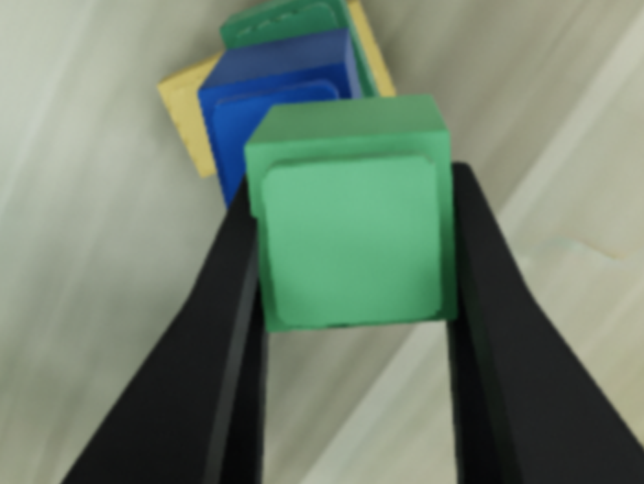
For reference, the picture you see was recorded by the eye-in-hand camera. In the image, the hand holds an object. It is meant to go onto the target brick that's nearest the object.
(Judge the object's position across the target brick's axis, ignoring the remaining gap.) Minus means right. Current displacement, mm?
-15.5 mm
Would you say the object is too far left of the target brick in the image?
No
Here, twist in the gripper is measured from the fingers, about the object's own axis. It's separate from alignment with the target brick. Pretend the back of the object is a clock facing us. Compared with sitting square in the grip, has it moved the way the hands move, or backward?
It has moved backward, 4°.
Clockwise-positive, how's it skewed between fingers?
-4°
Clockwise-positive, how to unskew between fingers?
+4°
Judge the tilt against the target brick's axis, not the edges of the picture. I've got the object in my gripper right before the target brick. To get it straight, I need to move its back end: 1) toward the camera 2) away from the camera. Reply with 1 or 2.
2
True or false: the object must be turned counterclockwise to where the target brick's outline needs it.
True
